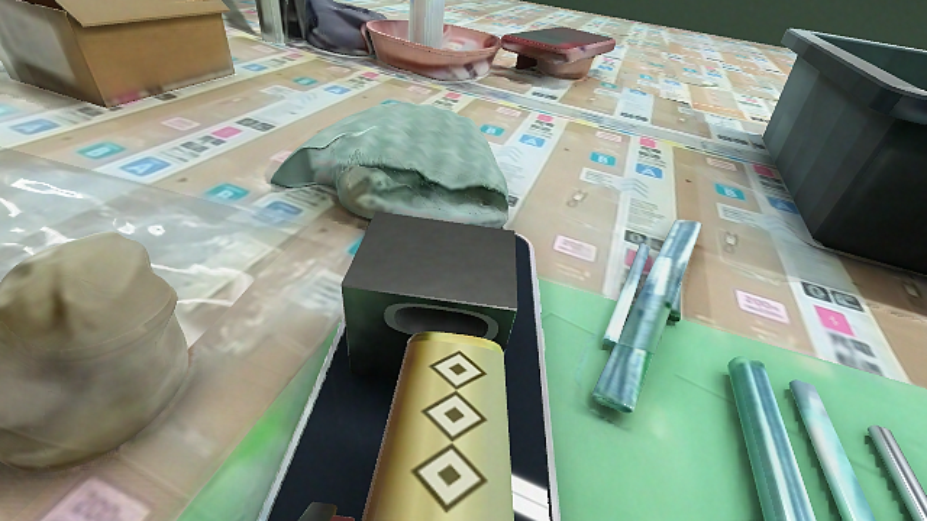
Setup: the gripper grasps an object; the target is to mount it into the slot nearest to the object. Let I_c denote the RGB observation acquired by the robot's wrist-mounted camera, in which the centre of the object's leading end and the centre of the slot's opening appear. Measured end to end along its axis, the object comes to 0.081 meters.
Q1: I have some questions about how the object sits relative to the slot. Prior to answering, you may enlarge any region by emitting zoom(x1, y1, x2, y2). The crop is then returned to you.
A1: zoom(260, 191, 590, 521)
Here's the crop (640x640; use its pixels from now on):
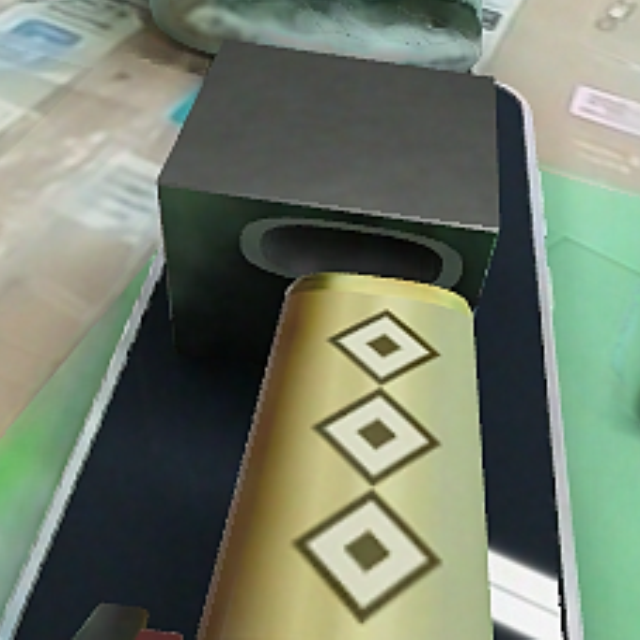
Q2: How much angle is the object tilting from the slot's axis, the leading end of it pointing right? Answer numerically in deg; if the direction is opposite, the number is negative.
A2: -1
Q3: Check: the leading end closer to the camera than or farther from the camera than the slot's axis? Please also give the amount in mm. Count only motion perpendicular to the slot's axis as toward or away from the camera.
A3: closer, 6 mm
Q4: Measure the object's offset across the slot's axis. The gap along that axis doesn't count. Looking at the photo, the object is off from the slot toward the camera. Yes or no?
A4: Yes
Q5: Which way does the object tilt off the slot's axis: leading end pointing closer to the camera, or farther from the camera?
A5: farther
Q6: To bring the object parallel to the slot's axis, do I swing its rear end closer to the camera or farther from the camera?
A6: farther
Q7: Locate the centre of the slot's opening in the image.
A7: [351, 257]
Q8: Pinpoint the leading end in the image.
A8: [379, 299]
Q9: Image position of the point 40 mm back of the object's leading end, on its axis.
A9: [350, 603]
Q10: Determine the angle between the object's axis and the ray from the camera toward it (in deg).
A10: 40 degrees
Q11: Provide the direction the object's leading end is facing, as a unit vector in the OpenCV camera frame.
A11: [0.05, -0.47, 0.88]
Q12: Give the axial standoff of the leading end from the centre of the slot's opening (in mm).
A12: 12 mm
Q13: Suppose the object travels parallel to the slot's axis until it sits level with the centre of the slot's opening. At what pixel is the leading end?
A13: [387, 233]
